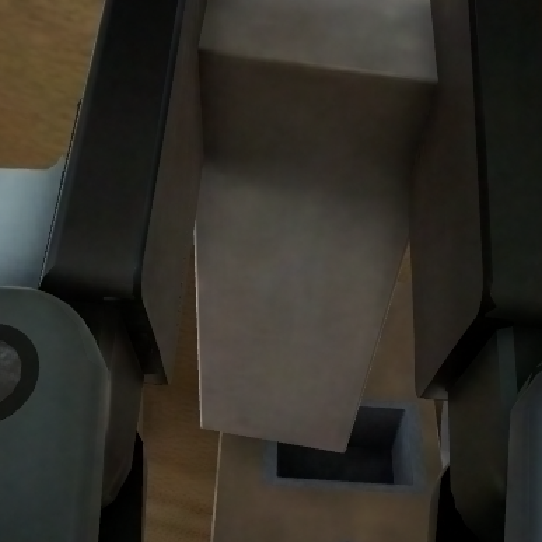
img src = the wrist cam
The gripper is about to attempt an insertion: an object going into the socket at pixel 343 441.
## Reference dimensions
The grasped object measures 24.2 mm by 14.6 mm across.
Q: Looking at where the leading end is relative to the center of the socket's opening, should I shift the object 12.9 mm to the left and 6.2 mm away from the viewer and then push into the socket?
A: No. That move goes the wrong way. Tilt the object's tail end 2° away from the viewer, pivoting on its leading end. Roll it 7° anticlockwise, as seen from its tail end. Shift the object 12.9 mm to the right and 6.2 mm away from the viewer. Then slide it straight in.

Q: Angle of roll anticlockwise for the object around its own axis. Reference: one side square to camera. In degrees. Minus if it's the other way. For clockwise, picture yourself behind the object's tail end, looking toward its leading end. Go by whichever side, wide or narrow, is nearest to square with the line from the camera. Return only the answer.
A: -2

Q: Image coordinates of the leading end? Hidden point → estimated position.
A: (278, 402)

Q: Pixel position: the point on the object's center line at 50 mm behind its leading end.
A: (305, 201)

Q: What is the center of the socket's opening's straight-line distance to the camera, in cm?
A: 15.1 cm

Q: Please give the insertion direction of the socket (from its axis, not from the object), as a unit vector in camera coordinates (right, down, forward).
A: [-0.04, 0.67, 0.74]

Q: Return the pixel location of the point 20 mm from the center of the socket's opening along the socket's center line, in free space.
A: (358, 387)

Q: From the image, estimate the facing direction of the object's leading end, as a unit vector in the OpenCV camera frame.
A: [-0.04, 0.64, 0.77]

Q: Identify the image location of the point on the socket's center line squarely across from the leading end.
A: (358, 388)

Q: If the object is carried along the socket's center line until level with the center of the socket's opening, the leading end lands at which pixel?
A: (271, 455)

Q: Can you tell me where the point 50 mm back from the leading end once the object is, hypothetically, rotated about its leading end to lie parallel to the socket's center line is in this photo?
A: (304, 190)
